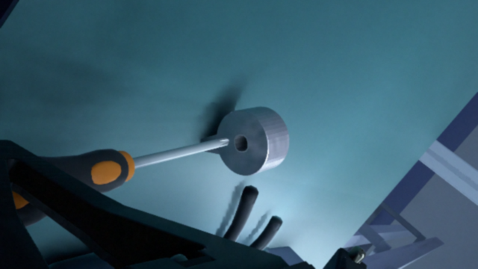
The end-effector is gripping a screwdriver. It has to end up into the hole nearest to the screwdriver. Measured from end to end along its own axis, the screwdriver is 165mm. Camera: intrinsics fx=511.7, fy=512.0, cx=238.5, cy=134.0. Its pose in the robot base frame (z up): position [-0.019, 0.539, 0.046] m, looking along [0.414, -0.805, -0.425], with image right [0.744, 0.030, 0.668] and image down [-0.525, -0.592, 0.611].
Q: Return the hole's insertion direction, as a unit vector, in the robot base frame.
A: [0.86, -0.51, 0.00]
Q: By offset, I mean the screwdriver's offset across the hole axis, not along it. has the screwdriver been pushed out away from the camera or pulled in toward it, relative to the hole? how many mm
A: pushed out away from the camera, 6.3 mm
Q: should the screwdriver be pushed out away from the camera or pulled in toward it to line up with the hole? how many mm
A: pulled in toward the camera, 6.3 mm
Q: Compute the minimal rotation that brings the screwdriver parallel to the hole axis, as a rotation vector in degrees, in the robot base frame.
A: [-4, -6, 9]
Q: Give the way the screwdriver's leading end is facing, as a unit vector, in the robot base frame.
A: [0.76, -0.63, -0.13]
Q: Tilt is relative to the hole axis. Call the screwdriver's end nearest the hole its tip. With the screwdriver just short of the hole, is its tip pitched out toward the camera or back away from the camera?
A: Back away from the camera
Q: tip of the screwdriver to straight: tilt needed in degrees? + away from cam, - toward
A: -11°
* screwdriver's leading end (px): (228, 140)
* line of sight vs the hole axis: 40°
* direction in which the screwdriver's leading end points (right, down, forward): [0.47, -0.10, 0.88]
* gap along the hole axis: 1.9 mm
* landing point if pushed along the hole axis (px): (230, 140)
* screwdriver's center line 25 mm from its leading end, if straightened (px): (193, 149)
